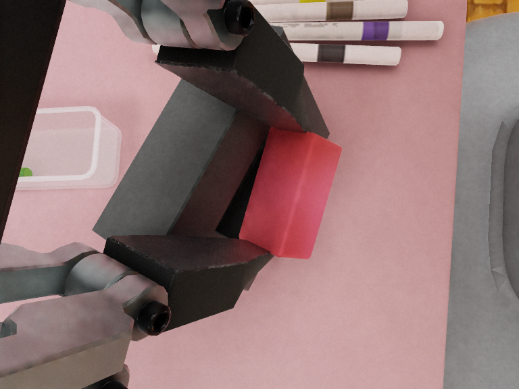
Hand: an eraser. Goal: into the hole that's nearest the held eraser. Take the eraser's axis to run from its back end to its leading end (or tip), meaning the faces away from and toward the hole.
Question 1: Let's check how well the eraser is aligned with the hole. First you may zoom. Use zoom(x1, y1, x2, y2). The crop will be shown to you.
zoom(140, 50, 370, 280)
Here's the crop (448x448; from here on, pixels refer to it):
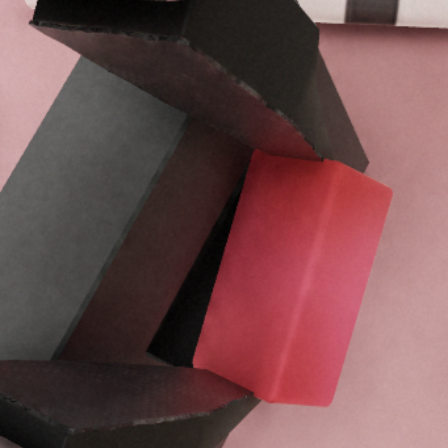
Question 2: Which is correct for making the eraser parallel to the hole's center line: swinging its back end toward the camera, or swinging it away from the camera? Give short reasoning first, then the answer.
If it were straight, the eraser would be seen about 61° from end-on
It's seen about 45° from end-on
Its back end leans 61 - 45 = 16° toward the camera, so its leading end points away from the camera
Final answer: Away
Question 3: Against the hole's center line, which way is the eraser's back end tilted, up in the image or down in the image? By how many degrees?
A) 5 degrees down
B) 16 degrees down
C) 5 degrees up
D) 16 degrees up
C
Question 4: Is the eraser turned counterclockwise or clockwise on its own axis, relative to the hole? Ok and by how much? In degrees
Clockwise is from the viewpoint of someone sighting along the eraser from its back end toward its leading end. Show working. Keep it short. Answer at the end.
Across its leading end, its midline runs from [220, 370] to [281, 158]
Matched to the hole, that would run from [201, 364] to [298, 170]
So it's rolled about 15° counterclockwise
Final answer: Counterclockwise, 15 degrees
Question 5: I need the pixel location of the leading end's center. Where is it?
[250, 265]
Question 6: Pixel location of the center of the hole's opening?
[230, 259]
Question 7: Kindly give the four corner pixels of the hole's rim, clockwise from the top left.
[267, 126], [303, 180], [197, 380], [143, 354]
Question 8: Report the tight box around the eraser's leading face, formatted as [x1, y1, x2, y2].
[188, 145, 308, 374]
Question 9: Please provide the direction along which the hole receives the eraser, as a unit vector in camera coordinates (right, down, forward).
[-0.80, -0.36, 0.49]
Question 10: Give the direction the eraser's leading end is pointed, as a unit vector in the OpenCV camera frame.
[-0.66, -0.21, 0.72]
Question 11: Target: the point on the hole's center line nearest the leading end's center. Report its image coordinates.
[249, 267]
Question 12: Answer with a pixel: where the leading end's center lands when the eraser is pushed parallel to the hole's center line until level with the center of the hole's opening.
[231, 257]
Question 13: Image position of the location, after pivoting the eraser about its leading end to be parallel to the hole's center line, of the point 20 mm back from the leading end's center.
[347, 306]
